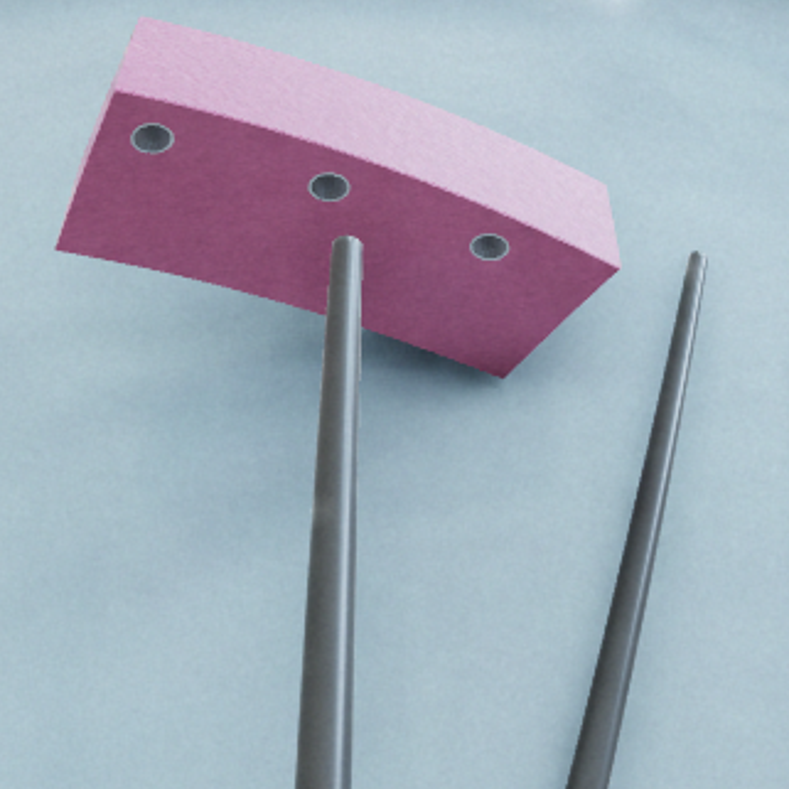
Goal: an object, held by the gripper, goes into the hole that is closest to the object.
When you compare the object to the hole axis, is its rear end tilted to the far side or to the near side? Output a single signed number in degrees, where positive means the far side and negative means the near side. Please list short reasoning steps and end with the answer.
If it were straight, the object would be seen about 39° from end-on
It's seen about 34° from end-on
Its rear end leans 39 - 34 = 5° to the near side, so its leading end points to the far side
So: -5

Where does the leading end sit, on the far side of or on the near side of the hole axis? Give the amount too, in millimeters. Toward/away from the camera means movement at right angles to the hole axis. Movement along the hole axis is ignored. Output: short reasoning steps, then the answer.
Leading end at (346, 242), hole at (329, 187)
Gap along the axis ≈ 19.4 mm
Pushed straight in, it lands at (350, 176)
Its miss has a component of 12.2 px to the near side
Scale that way ≈ 4.49 px/mm
Offset = 12.2 / 4.49 = 2.7 mm
So: Near side, 2.7 mm
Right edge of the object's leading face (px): (362, 243)
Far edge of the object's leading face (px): (346, 253)
